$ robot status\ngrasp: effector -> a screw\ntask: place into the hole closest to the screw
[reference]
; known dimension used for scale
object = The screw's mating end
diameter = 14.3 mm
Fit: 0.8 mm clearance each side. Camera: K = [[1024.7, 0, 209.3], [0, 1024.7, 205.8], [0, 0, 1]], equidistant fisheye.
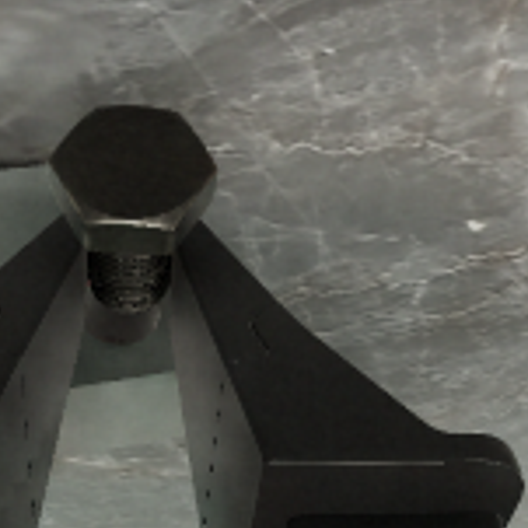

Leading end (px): (129, 282)
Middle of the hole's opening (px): (118, 310)
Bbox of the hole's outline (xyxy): [76, 277, 159, 344]
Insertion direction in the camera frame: [-0.17, 0.67, 0.72]
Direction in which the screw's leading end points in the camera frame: [-0.08, 0.58, 0.81]
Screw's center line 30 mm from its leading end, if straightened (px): (151, 158)
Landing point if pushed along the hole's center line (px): (118, 344)
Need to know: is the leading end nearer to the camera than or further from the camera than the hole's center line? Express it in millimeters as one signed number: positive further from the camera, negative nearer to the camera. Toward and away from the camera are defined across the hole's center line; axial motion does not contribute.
-7.8
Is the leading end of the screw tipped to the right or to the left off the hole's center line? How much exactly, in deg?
Right, 4°
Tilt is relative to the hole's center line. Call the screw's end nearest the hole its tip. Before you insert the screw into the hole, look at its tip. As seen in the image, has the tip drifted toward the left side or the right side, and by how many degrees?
The right side, 4 degrees
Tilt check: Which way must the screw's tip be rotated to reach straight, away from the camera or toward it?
The tip must be rotated 8° toward the camera.
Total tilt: 9°
